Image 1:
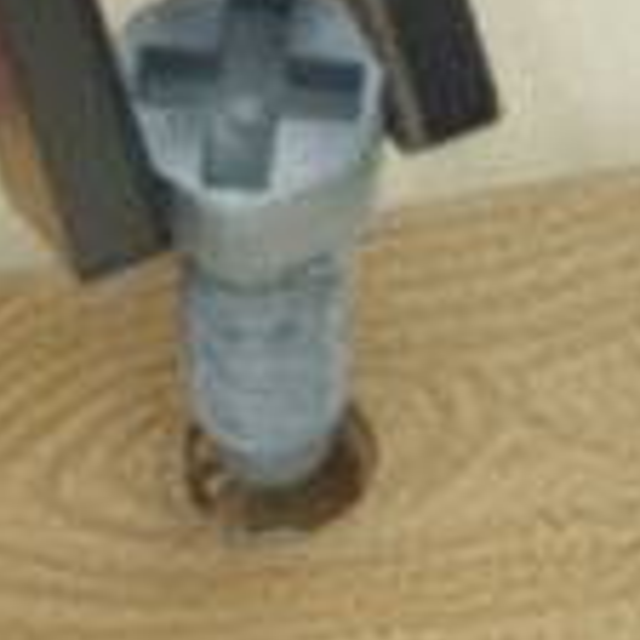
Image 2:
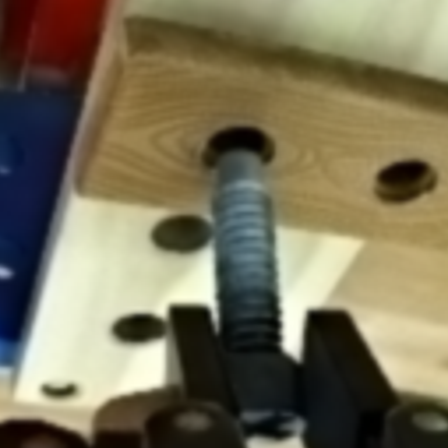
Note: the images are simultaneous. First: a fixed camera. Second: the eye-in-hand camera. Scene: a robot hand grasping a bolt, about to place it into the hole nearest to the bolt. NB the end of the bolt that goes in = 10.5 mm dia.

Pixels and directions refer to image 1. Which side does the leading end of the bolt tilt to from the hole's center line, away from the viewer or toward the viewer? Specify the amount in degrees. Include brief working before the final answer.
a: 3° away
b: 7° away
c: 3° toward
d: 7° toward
Leading end at (272, 437)
50 mm back along its center line: (249, 100)
If it were straight, that would be at (238, 17)
The difference has a component of 79.8 px toward the viewer
At about 12.5 px/mm, that's 79.8 / 12.5 = 6.4 mm
Its rear end leans asin(6.4 / 50) = 7° that way, so its leading end points away from the viewer
Answer: b

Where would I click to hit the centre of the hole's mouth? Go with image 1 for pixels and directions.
(276, 455)

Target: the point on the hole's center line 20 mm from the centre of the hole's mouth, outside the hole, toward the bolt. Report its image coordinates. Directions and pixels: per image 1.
(263, 296)

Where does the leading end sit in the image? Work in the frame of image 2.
(238, 160)

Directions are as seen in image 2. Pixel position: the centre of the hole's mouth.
(237, 152)

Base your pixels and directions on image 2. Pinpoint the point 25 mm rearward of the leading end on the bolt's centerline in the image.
(246, 280)

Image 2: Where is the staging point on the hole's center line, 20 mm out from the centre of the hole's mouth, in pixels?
(250, 238)

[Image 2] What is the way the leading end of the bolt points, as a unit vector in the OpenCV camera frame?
[0.01, -0.91, 0.42]

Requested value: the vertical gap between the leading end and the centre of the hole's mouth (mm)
2.2

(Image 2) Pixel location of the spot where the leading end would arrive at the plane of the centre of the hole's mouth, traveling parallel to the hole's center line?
(237, 151)

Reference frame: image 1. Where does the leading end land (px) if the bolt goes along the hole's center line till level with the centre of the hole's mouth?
(273, 454)
